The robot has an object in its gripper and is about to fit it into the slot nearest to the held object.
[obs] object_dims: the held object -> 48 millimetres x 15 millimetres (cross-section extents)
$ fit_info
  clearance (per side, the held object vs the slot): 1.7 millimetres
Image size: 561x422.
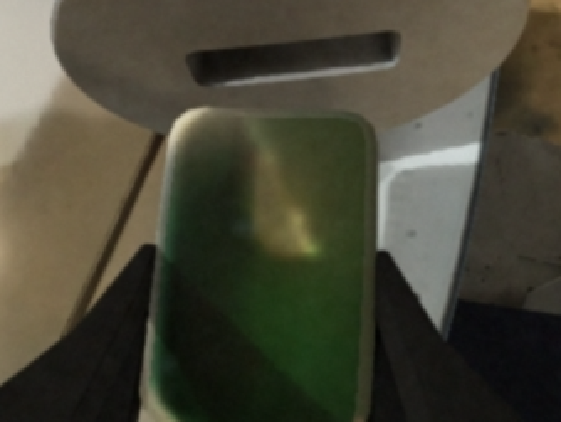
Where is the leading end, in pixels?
[275, 114]

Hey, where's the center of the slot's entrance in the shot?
[294, 61]

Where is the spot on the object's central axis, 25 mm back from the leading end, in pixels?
[268, 218]

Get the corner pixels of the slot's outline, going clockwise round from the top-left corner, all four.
[181, 52], [403, 28], [397, 67], [198, 88]

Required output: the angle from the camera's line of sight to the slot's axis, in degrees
61°

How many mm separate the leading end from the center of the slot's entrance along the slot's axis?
11.7 mm

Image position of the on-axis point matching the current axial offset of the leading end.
[298, 105]

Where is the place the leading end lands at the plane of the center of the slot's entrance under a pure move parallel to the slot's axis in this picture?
[273, 71]

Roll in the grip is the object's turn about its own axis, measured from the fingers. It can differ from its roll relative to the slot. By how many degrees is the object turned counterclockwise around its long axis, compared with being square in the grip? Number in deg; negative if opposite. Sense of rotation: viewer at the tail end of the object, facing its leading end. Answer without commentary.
7

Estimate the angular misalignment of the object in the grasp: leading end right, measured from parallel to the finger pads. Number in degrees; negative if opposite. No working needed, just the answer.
0

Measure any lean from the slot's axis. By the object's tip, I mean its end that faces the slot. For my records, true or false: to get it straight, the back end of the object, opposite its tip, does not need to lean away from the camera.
True

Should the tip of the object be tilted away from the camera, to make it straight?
Yes

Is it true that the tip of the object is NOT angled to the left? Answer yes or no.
yes

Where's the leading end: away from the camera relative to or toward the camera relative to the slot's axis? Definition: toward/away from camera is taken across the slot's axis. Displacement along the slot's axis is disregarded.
Away

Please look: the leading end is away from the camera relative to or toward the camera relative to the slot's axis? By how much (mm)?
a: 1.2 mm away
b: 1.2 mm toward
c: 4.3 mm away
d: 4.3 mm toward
c
